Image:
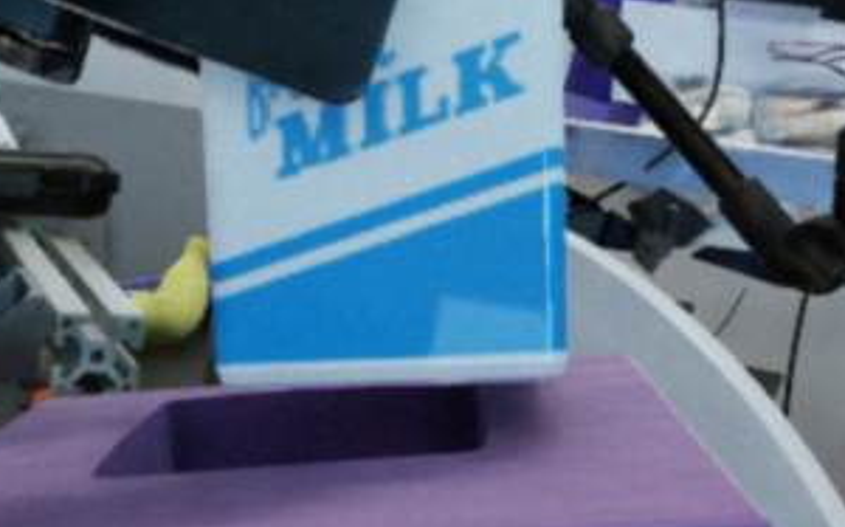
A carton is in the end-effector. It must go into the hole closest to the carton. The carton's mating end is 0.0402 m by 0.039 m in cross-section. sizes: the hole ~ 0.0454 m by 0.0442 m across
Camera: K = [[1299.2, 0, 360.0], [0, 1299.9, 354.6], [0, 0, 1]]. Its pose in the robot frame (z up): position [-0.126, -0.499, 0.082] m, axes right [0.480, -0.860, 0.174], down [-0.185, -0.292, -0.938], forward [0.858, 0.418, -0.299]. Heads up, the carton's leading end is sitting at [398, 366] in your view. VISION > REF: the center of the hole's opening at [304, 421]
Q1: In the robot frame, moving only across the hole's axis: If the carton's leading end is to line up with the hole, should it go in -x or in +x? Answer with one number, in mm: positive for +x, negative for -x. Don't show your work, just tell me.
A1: -4.7

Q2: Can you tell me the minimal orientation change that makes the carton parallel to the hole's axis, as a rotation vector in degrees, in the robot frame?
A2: [-1, -4, 1]

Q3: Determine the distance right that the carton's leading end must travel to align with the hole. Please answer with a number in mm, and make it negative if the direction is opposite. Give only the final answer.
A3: -12.2

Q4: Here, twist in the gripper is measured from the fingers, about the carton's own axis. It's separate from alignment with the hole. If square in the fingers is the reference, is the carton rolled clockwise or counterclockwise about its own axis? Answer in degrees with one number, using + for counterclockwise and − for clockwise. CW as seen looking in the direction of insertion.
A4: -5

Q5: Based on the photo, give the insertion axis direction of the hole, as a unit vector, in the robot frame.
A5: [0.00, -0.30, -0.95]

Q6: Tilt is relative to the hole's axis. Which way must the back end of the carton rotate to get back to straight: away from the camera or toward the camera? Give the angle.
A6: Toward the camera, 3°

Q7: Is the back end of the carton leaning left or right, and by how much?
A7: Right, 3°

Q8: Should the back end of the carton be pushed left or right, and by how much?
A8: Left, 3°

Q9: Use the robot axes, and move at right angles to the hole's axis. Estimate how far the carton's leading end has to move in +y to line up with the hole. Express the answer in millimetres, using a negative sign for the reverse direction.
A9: 10.9

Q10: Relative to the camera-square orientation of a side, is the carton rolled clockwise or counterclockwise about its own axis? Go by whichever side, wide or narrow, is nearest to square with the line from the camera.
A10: clockwise

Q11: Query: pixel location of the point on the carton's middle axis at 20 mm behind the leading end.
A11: [392, 203]

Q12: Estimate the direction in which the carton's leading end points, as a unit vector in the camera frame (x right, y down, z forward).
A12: [0.04, 0.99, 0.11]

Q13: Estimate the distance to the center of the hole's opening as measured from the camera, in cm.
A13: 16.3 cm

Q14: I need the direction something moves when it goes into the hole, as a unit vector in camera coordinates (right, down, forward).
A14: [0.09, 0.98, 0.16]

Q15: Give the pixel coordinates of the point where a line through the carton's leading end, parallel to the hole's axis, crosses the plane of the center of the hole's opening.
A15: [402, 415]

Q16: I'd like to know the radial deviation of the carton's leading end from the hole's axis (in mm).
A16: 12.4
